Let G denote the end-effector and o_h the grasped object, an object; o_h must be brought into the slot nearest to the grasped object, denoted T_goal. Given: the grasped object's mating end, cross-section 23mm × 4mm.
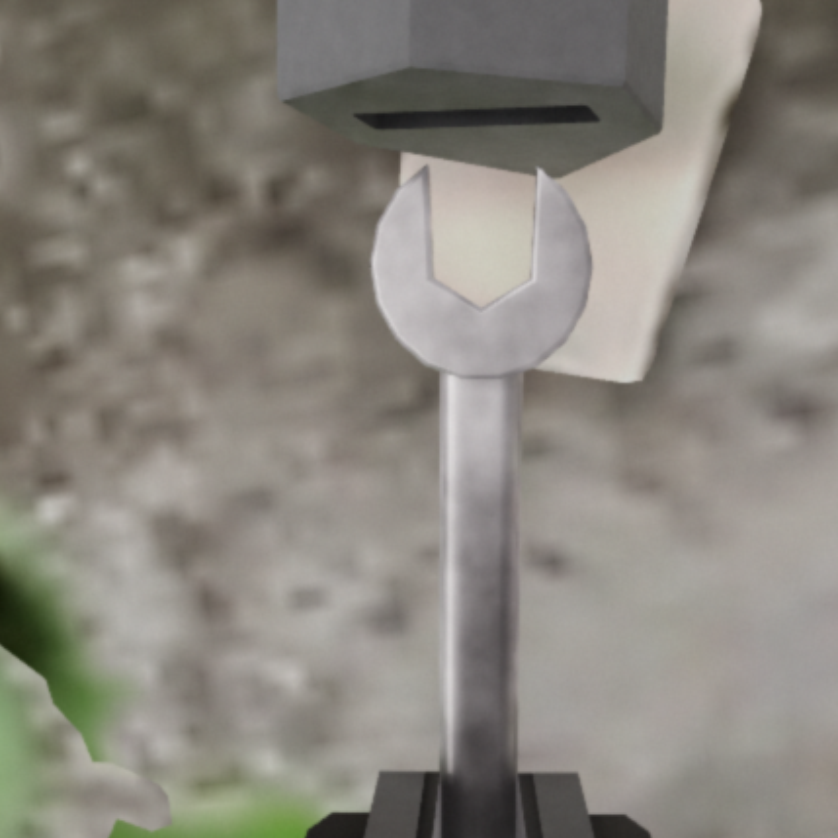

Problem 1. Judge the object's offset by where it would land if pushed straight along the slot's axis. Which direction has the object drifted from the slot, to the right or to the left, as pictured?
It has drifted to the right.
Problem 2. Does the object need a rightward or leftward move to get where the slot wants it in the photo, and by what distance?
Leftward, 0.8 mm
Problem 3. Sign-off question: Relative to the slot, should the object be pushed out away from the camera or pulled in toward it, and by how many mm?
Out away from the camera, 13.9 mm
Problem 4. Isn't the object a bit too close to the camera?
Yes
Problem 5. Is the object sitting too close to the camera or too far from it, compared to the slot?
Too close
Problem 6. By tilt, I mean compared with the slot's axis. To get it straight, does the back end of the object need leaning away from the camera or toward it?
Toward the camera
